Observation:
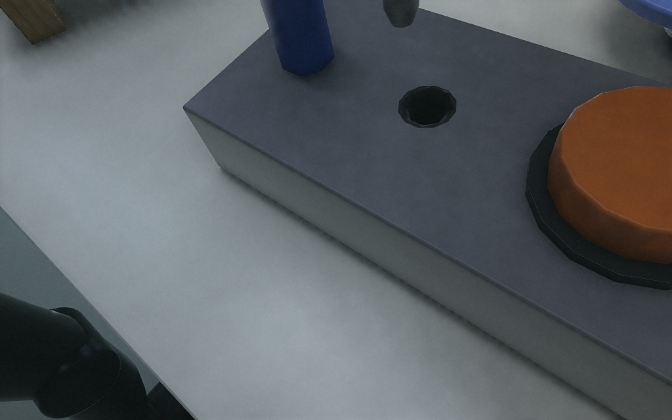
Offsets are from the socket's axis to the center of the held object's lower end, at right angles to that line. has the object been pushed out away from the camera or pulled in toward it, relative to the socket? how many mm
pushed out away from the camera, 4.2 mm

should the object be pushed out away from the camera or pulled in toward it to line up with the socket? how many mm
pulled in toward the camera, 4.2 mm

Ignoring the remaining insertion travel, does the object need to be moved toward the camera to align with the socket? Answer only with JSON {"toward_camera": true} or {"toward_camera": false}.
{"toward_camera": true}

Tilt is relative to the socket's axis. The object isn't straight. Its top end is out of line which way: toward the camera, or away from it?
away

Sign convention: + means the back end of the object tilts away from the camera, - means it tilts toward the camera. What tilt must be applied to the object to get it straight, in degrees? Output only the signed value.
-7

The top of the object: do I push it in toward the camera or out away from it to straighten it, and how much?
In toward the camera, 7 degrees

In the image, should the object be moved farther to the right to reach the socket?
Yes
